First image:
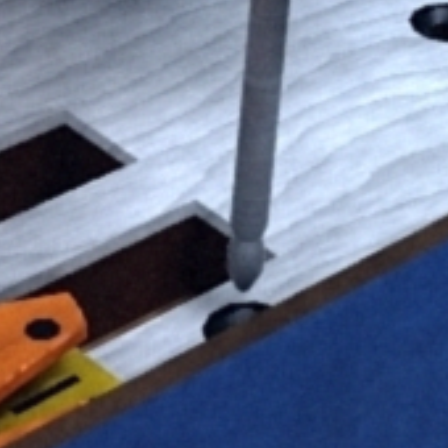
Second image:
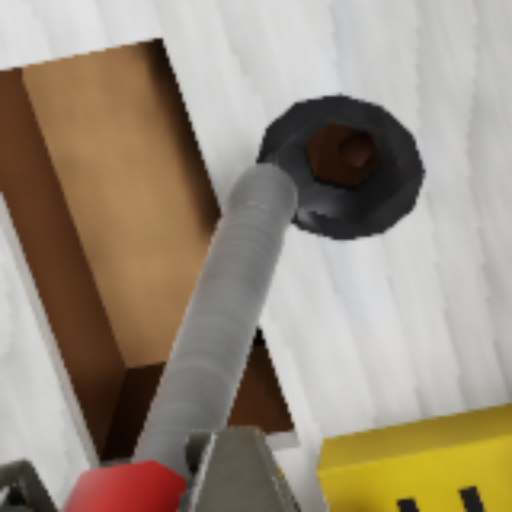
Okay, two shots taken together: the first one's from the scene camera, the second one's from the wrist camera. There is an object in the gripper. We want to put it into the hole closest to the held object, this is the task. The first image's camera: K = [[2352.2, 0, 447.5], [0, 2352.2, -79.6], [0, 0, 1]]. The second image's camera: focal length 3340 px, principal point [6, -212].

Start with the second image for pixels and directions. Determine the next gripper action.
Swing the object's tail end 3° right and 3° to the far side, pivoting on its leading end. Move the object 3.9 mm right. Then slide it straight in.
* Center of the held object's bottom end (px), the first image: [242, 288]
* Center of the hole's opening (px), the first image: [250, 331]
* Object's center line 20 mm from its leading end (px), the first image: [258, 123]
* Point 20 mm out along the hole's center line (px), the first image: [258, 171]
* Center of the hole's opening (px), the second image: [339, 168]
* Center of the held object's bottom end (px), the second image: [271, 174]
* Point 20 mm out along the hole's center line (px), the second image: [302, 349]
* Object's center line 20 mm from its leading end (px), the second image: [215, 338]
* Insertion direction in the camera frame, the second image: [0.19, -0.40, 0.90]
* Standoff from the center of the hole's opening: 2.6 mm
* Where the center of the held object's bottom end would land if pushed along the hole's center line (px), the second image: [276, 153]
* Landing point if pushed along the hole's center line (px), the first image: [241, 308]
